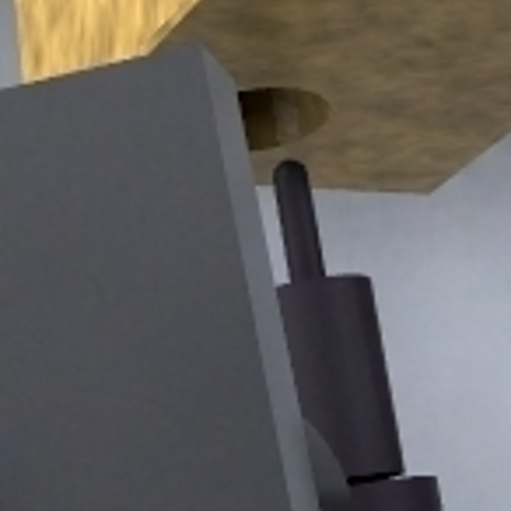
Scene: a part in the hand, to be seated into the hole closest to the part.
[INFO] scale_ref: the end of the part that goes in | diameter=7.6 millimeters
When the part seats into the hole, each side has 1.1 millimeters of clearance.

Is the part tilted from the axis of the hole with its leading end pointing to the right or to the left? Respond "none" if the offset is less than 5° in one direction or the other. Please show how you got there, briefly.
Leading end at (287, 159)
10 mm back along its center line: (314, 318)
If it were straight, that would be at (310, 312)
The difference has a component of 2.9 px to the right
At about 16.63 px/mm, that's 2.9 / 16.63 = 0.2 mm
Its tail end leans asin(0.2 / 10) = 1° that way, so its leading end points to the left
Answer: none

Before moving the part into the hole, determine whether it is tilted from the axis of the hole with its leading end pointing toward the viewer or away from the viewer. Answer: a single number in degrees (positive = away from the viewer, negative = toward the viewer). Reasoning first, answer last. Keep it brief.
Leading end at (287, 159)
10 mm back along its center line: (314, 318)
If it were straight, that would be at (310, 312)
The difference has a component of 7.7 px away from the viewer
At about 5.1 px/mm, that's 7.7 / 5.1 = 1.5 mm
Its tail end leans asin(1.5 / 10) = 9° that way, so its leading end points toward the viewer
Answer: -9

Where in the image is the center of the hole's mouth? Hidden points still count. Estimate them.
(253, 121)

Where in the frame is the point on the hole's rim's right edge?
(331, 109)

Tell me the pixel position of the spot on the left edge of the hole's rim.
(174, 133)

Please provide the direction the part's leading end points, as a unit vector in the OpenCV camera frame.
[-0.19, -0.94, 0.28]

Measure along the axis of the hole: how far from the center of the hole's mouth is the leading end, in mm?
2.9 mm

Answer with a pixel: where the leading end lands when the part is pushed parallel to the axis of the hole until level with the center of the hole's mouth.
(281, 117)

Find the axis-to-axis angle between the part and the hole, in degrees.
9°

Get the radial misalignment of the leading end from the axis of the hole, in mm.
1.8 mm
